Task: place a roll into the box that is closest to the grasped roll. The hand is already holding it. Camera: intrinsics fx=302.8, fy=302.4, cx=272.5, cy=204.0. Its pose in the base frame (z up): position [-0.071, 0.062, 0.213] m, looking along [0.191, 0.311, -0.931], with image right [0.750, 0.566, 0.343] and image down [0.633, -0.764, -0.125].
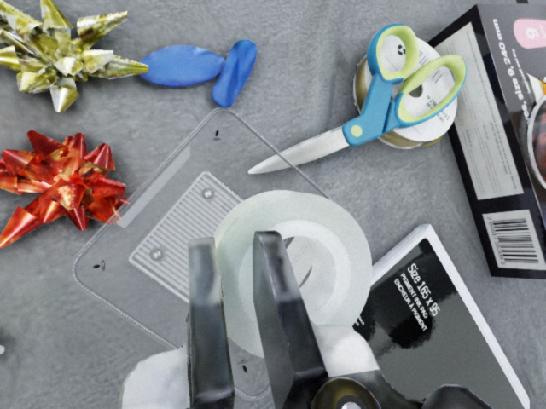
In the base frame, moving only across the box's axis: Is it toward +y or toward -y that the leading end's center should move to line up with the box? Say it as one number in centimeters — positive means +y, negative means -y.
-0.05
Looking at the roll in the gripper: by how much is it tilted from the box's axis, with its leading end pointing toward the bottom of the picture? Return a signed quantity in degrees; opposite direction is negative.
-12.8
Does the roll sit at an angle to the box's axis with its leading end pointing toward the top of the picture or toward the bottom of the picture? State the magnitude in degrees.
up, 12.8°
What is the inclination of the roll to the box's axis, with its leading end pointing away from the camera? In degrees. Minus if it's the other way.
4.0
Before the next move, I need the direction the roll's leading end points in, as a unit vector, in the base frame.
[-0.06, 0.22, -0.97]
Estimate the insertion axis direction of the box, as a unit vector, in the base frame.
[0.00, 0.00, -1.00]
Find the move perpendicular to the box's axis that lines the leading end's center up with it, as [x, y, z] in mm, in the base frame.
[-9.0, -0.5, 0.0]
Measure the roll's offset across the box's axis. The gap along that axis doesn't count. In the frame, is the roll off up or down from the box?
down
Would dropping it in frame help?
No
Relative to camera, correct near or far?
Near
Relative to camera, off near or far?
Far
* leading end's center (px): (279, 261)
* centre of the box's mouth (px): (240, 247)
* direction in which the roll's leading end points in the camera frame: [-0.25, -0.09, 0.96]
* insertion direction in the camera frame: [-0.34, 0.12, 0.93]
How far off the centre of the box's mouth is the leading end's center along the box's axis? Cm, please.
Unclear from nearly end-on: roughly 2.60 to 4.10 cm. A look from the side would help.
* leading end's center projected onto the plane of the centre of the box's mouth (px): (256, 258)
